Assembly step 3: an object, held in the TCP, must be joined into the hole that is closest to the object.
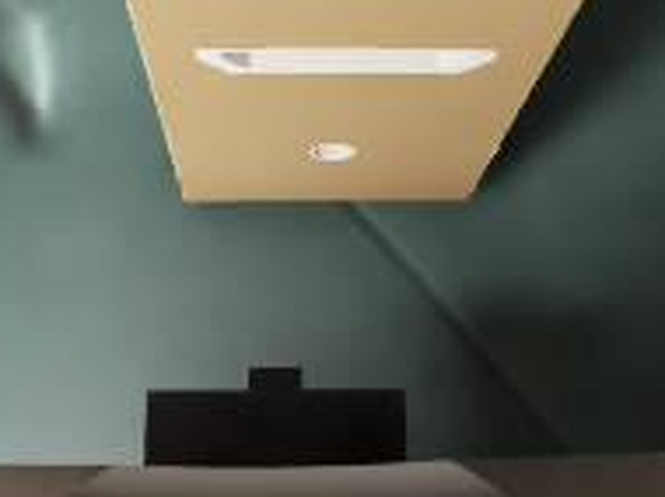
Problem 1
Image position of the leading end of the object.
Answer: [275, 370]

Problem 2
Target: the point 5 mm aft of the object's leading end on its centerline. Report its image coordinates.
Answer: [275, 412]

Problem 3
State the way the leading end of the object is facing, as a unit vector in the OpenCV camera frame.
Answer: [0.01, -0.94, 0.34]

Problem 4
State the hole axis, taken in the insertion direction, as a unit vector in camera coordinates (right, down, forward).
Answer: [0.00, -0.98, 0.18]

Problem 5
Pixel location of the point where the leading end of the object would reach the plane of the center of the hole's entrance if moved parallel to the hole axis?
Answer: [272, 59]

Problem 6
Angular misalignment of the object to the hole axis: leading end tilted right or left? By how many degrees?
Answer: 0°

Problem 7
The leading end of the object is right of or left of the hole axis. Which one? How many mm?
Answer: 9.0 mm left

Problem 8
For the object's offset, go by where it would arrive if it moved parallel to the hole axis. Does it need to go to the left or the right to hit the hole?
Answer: right

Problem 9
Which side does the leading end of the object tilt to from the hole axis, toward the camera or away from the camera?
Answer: away

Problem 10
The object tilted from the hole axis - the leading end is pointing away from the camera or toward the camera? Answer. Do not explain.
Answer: away
